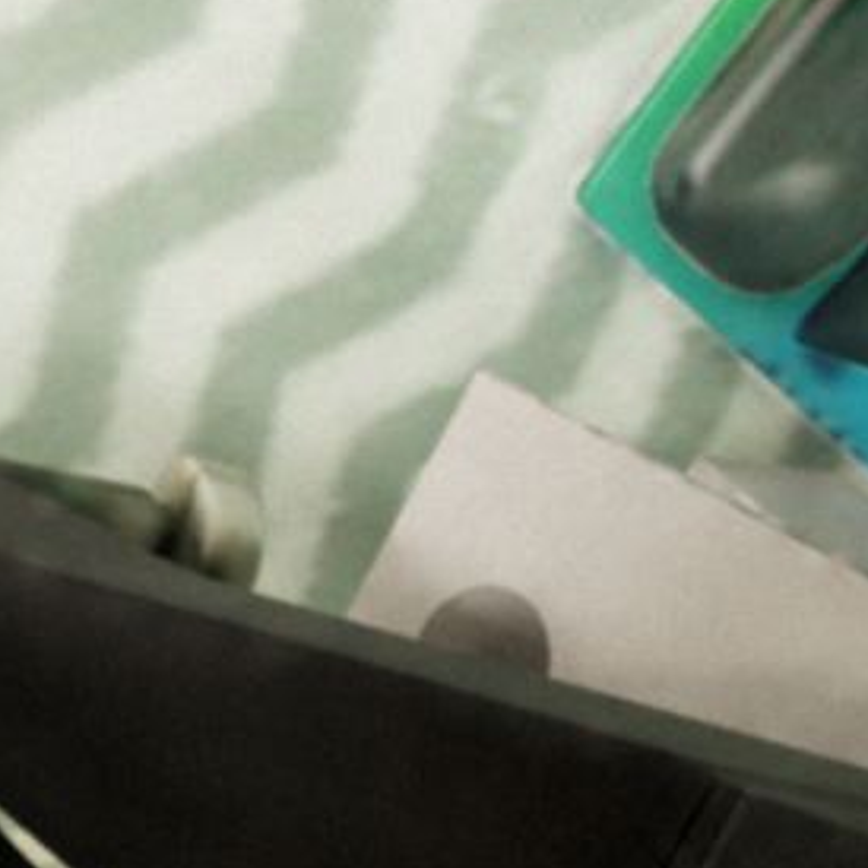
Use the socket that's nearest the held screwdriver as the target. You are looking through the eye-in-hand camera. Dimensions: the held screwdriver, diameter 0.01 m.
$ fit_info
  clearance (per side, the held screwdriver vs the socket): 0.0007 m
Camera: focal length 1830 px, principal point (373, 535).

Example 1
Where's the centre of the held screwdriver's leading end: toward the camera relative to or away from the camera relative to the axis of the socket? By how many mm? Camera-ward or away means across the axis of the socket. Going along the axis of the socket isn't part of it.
Away, 0.8 mm
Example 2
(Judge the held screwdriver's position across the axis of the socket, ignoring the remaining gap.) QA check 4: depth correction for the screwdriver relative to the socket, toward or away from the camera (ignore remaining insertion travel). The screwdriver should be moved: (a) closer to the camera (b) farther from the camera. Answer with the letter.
a
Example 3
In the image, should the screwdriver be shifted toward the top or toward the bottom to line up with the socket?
Toward the bottom
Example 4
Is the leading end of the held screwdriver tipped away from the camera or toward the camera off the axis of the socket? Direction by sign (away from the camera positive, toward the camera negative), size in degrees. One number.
-18.8
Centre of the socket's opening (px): (477, 667)
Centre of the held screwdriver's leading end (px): (232, 556)
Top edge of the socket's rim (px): (505, 586)
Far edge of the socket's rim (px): (414, 645)
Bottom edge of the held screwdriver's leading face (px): (212, 643)
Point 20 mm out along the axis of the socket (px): (284, 603)
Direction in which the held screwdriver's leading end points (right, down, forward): [0.84, 0.18, 0.51]
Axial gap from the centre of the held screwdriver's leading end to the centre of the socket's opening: 24.5 mm
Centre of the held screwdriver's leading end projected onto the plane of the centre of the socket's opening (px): (475, 642)
